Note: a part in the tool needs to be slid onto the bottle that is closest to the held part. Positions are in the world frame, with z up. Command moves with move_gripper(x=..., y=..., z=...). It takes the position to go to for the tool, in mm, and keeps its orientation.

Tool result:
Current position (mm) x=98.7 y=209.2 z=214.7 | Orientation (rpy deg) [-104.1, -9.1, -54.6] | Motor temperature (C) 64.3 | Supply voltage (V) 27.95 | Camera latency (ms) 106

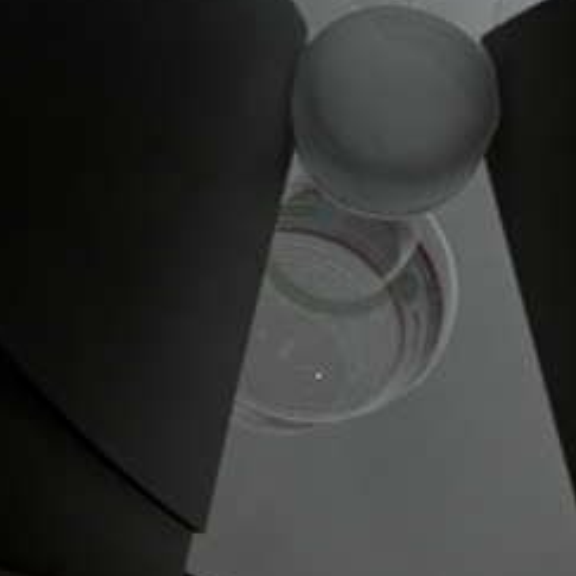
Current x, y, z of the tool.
x=98.7 y=209.2 z=214.7
